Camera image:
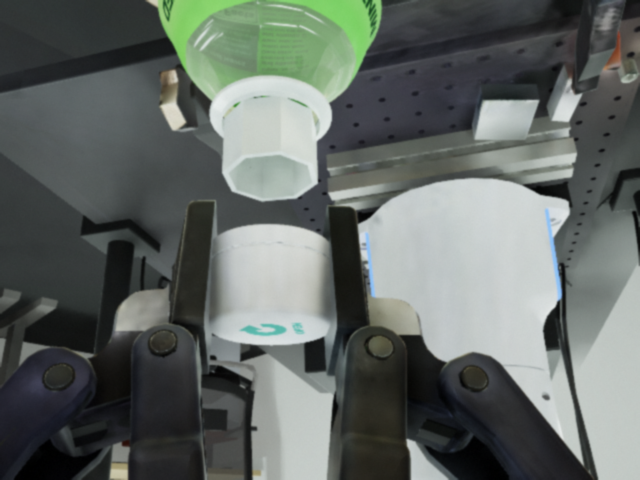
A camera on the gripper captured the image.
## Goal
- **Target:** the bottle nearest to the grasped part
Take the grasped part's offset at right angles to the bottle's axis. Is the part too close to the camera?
No.
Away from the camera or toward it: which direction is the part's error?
Away from the camera.
